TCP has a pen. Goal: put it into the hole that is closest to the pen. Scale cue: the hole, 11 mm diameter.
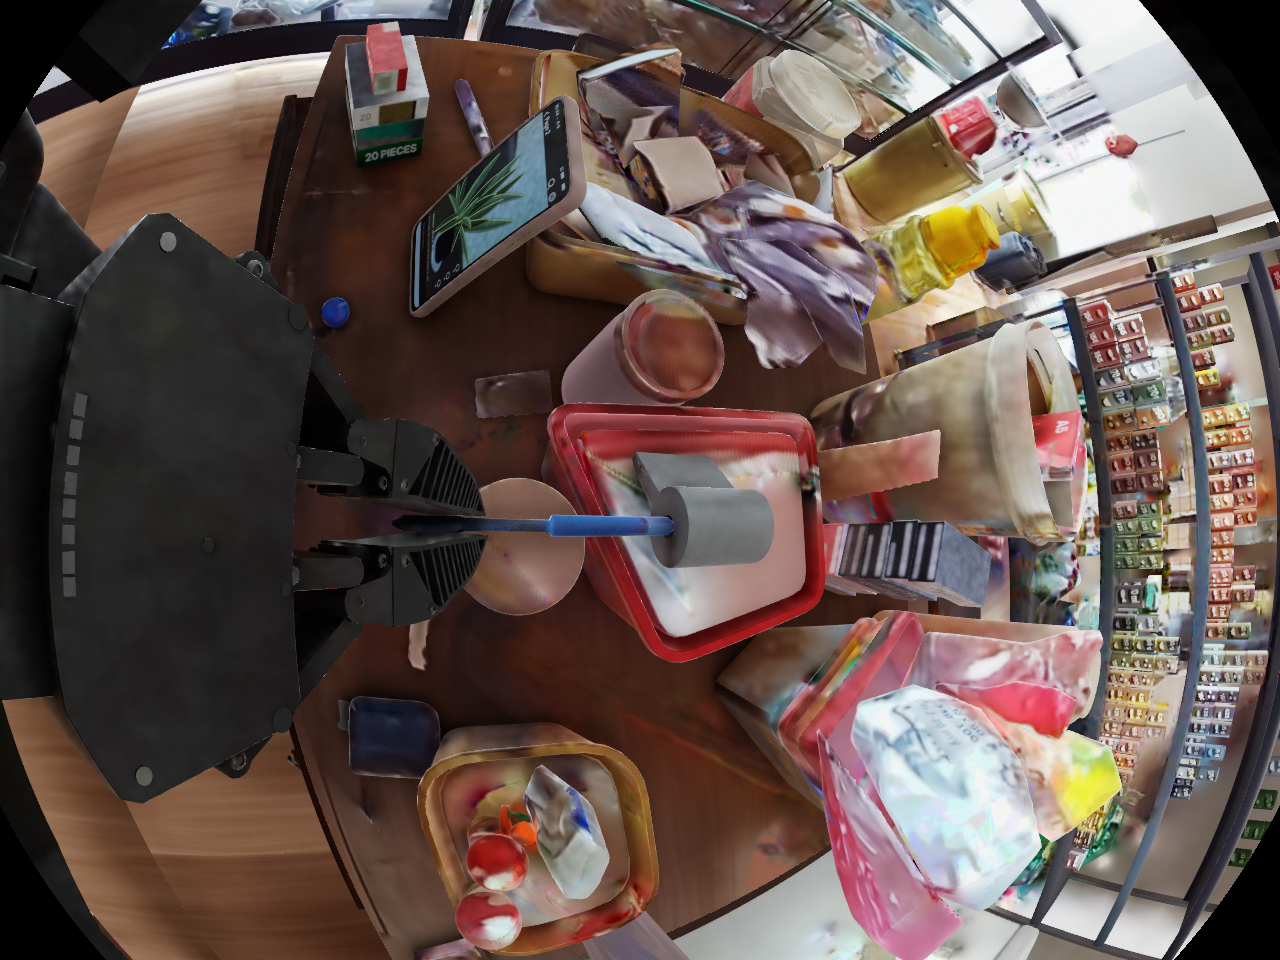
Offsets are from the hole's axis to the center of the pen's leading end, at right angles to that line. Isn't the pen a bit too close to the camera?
Yes
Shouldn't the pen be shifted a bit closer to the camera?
No
